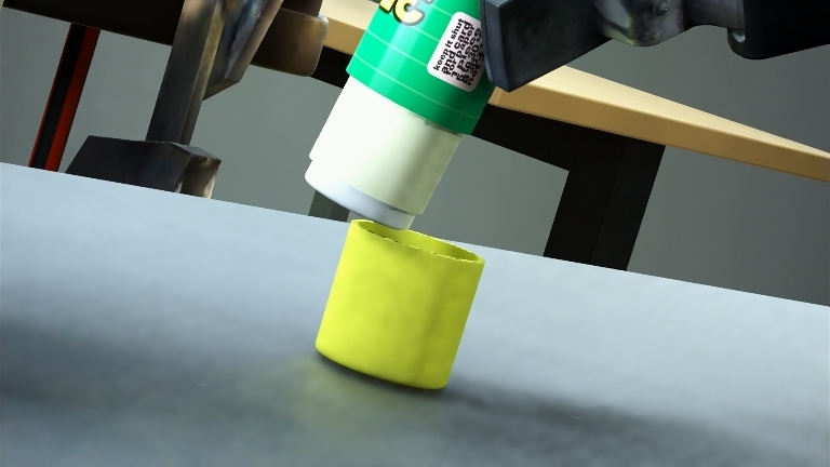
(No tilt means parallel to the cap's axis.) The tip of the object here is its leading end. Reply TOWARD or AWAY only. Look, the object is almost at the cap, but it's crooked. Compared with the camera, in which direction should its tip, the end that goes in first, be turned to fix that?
TOWARD
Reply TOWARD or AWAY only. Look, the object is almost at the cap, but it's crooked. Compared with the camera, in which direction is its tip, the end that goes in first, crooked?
AWAY
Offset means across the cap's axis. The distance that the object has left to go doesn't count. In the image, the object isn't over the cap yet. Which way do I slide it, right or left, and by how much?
Right, 15.2 mm
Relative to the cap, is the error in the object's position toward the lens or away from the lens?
Toward the lens
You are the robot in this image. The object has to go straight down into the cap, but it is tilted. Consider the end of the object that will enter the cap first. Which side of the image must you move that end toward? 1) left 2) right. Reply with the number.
2
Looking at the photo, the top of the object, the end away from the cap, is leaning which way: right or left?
right
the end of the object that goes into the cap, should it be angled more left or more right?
right
